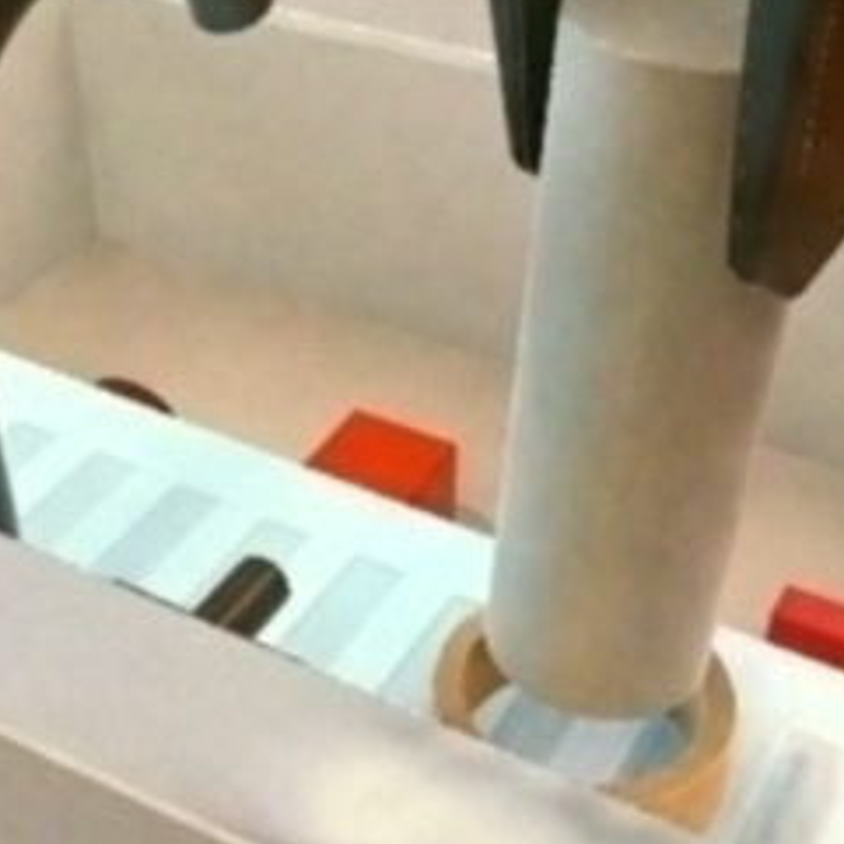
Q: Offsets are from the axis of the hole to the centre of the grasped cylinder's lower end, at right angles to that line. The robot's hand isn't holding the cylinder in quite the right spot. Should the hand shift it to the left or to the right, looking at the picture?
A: It should shift it to the left.

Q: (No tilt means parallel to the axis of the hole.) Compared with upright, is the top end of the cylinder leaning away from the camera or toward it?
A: away

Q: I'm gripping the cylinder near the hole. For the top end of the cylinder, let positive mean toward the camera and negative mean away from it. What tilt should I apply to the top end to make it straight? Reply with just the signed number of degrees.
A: 3

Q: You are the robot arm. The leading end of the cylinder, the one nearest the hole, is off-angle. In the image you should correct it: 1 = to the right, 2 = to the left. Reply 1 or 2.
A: 1

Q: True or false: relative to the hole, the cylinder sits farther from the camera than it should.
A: True
